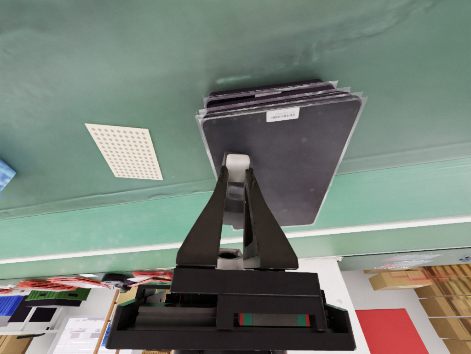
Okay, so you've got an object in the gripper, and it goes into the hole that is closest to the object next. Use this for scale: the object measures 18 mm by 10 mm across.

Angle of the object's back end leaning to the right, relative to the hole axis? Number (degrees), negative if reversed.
-8

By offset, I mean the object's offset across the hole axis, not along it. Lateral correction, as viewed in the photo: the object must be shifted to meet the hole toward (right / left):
Right

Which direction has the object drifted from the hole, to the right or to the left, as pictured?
It has drifted to the left.

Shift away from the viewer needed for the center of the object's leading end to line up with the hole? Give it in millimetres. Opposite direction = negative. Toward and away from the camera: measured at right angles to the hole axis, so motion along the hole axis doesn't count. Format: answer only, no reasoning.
0

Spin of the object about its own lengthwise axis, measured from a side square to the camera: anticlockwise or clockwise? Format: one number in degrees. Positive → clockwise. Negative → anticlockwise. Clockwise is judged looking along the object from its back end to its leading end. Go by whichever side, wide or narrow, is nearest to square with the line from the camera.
-8

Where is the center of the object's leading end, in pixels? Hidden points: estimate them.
(235, 179)

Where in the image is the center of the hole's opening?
(239, 193)

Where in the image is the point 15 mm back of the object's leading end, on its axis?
(237, 167)

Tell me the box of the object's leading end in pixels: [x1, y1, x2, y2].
[225, 175, 245, 183]

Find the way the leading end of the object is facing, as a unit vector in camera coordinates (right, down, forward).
[-0.10, 0.66, 0.75]

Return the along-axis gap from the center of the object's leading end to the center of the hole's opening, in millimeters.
16

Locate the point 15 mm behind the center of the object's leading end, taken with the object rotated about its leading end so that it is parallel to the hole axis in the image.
(239, 167)

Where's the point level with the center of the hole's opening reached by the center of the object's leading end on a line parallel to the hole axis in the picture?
(231, 189)
